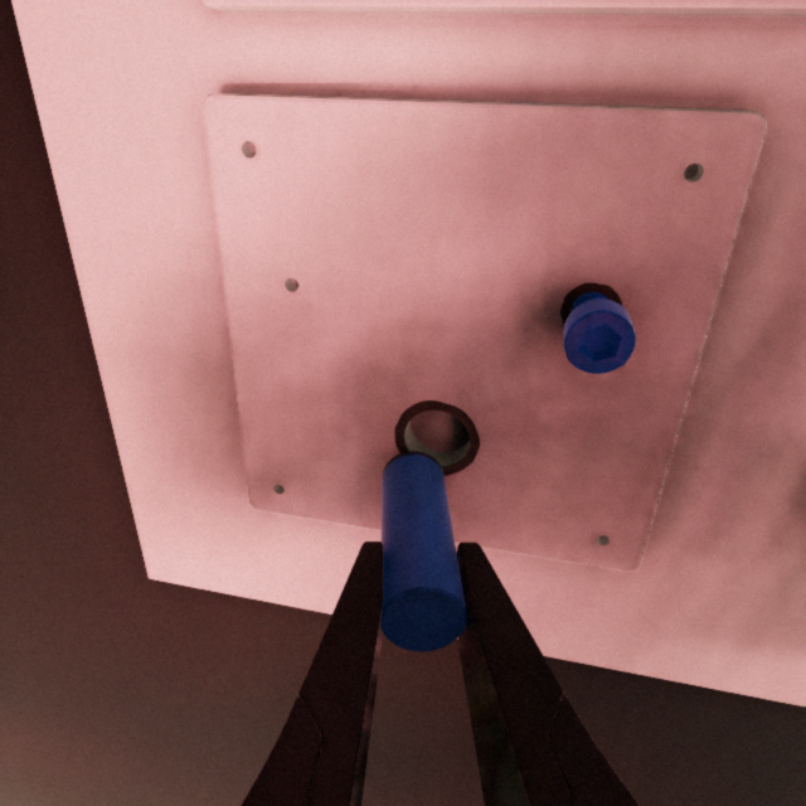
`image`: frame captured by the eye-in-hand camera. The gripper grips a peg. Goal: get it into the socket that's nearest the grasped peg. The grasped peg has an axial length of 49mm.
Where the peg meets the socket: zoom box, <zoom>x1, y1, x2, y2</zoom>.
<zoom>190, 320, 530, 660</zoom>
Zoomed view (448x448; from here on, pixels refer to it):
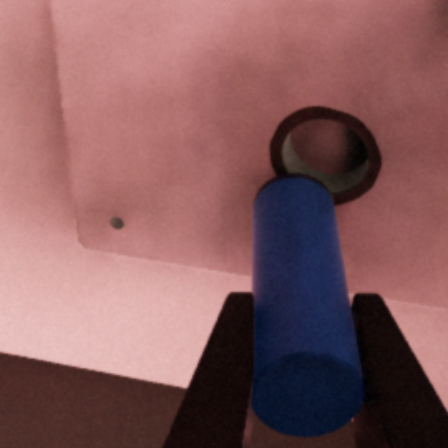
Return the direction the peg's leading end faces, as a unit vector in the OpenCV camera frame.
[-0.02, -0.42, 0.91]
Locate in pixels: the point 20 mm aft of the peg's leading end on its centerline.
(297, 268)
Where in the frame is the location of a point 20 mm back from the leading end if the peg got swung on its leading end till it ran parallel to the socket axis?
(270, 271)
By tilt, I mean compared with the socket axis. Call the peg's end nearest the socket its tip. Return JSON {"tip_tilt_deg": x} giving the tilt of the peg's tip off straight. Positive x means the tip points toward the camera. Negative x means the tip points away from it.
{"tip_tilt_deg": -6}
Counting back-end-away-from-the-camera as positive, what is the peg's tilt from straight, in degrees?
-6 degrees
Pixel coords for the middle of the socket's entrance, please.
(324, 158)
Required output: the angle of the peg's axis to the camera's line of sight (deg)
32°
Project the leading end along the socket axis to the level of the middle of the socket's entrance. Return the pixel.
(296, 196)
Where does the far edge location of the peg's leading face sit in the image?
(283, 239)
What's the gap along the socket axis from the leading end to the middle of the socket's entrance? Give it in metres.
0.0036 m
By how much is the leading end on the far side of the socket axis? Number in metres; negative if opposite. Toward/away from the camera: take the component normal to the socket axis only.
+0.0108
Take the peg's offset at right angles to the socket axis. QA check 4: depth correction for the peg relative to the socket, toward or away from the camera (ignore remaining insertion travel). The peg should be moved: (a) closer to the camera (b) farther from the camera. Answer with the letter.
a
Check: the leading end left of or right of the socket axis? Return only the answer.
left
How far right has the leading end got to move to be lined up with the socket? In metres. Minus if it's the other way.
+0.0028
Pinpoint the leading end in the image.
(293, 206)
